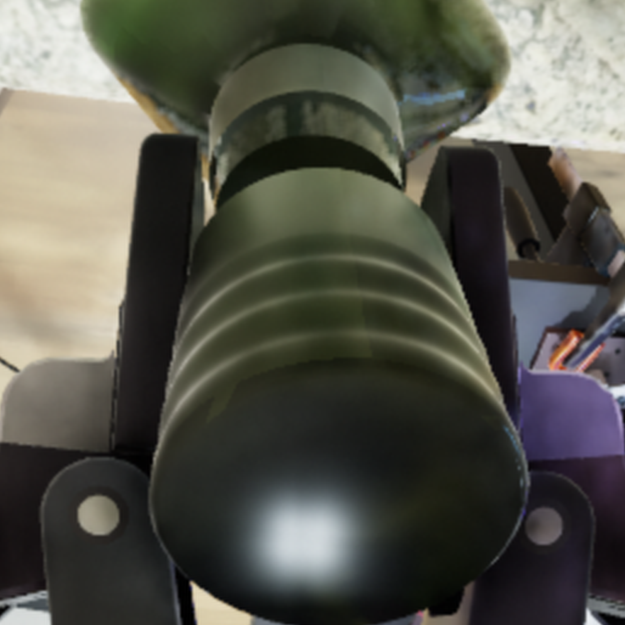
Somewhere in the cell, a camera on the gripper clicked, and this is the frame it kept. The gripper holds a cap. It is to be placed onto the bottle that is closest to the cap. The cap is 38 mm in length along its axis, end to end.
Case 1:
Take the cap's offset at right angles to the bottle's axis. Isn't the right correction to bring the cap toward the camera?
No
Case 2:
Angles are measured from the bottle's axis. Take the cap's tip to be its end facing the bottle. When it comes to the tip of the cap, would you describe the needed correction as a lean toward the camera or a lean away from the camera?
Toward
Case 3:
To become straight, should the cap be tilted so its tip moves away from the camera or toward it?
It should be tilted so its tip moves toward the camera.
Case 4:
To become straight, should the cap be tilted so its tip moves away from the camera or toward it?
It should be tilted so its tip moves toward the camera.
